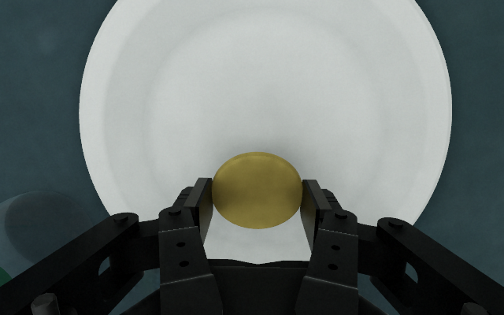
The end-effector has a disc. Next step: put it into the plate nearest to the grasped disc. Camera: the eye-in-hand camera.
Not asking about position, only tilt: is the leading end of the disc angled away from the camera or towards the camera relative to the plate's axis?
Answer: towards

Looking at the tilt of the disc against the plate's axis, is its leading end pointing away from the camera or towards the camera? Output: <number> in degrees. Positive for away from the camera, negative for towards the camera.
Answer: -15

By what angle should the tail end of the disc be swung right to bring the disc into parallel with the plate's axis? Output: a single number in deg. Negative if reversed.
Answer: +2

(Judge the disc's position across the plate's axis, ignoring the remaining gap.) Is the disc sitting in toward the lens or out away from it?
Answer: out

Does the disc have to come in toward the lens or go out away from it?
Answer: in

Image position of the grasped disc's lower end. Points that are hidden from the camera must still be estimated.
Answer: (257, 189)

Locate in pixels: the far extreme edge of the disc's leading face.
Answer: (259, 222)

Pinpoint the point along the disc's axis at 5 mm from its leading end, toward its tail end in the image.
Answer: (257, 195)

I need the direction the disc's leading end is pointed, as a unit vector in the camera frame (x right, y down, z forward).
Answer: [0.02, -0.52, 0.85]

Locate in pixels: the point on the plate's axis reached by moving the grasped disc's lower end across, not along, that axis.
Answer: (265, 149)

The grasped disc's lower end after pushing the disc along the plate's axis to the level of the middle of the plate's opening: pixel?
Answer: (257, 184)
